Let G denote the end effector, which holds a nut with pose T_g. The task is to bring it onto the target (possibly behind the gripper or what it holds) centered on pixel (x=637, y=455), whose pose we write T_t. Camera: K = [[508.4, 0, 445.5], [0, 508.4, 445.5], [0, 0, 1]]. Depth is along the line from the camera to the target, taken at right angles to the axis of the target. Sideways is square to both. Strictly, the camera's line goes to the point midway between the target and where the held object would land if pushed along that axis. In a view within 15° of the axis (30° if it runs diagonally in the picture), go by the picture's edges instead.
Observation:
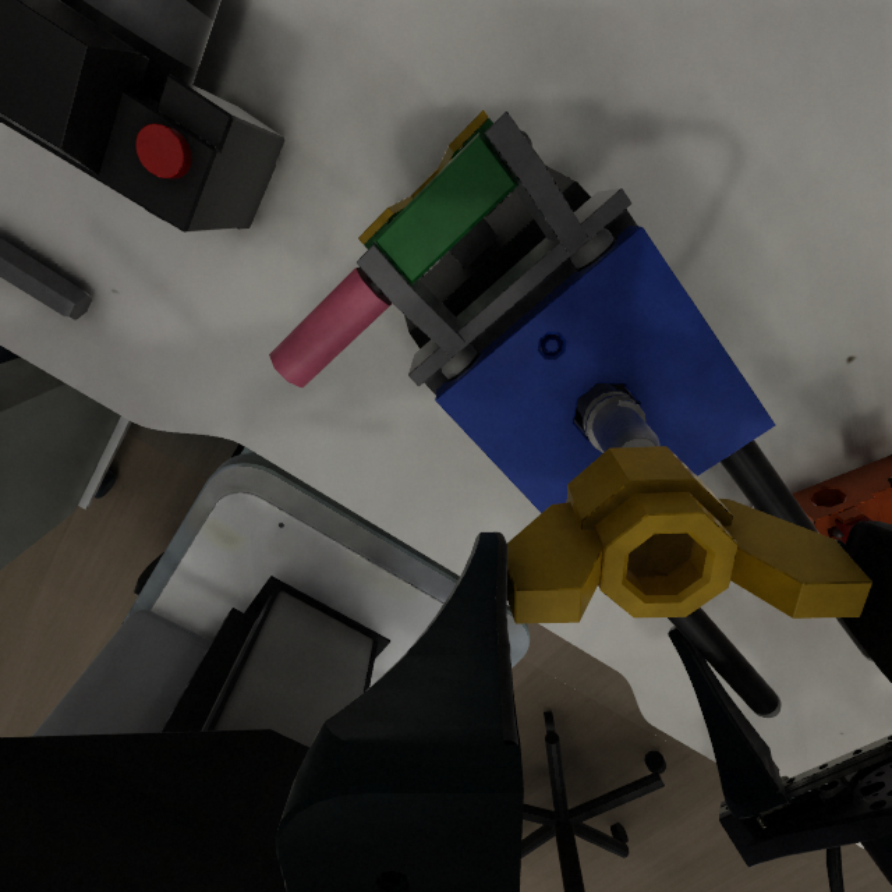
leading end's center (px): (630, 504)
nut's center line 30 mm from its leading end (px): (673, 577)
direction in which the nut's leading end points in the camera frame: [0.03, -0.41, 0.91]
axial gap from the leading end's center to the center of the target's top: 23 mm
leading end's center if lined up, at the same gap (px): (665, 493)
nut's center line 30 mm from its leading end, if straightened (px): (674, 578)
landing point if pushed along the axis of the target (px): (607, 465)
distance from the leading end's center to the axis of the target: 9 mm
